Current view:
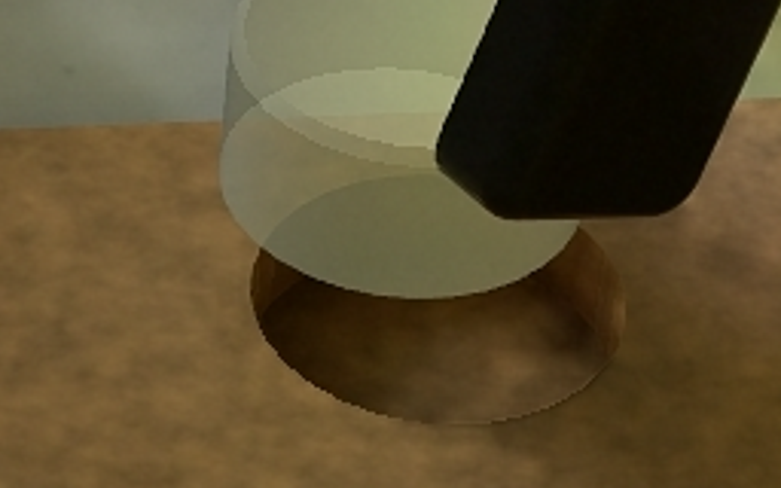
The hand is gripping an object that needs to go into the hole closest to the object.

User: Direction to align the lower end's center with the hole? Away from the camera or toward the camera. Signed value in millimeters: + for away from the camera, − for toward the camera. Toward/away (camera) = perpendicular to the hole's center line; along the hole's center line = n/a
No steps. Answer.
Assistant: -5.8

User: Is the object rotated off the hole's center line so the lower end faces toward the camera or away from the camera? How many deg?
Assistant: toward, 1.4°

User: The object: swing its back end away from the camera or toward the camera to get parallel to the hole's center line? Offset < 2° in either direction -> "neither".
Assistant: neither

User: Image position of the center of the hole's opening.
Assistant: (439, 295)

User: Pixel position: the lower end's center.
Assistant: (402, 180)

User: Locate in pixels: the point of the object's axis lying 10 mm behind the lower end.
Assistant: (414, 72)

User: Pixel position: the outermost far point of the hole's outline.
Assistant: (451, 176)

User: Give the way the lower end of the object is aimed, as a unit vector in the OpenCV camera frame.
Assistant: [-0.15, 0.77, 0.62]

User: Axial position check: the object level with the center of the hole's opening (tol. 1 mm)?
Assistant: no

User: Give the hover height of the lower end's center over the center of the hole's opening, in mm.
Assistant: 5.9 mm

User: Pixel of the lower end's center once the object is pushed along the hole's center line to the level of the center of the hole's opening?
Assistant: (396, 240)
